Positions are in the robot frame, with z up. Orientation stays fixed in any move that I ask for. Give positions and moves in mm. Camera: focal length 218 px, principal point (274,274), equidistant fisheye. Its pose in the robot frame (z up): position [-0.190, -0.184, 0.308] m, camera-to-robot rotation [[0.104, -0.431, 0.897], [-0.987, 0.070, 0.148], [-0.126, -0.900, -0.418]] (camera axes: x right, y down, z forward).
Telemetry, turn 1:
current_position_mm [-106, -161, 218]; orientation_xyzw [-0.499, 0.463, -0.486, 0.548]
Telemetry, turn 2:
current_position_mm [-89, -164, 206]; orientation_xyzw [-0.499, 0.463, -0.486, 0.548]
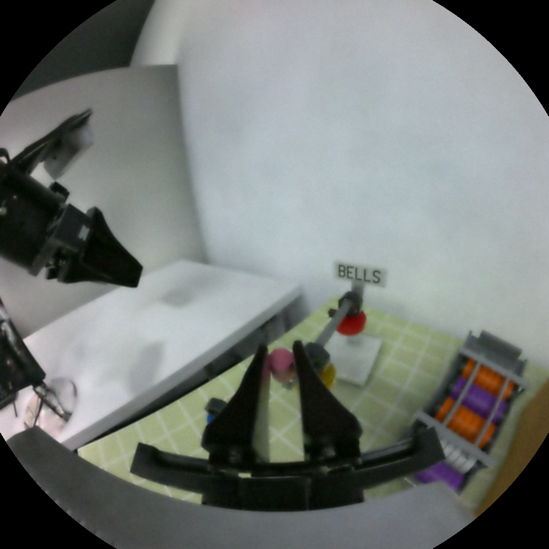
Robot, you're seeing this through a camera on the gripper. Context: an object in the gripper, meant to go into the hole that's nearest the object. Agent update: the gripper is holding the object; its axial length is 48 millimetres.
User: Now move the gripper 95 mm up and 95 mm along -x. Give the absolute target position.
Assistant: [-184, -164, 301]
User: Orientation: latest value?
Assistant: [-0.499, 0.463, -0.486, 0.548]
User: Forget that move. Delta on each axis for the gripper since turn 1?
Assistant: [17, -3, -12]
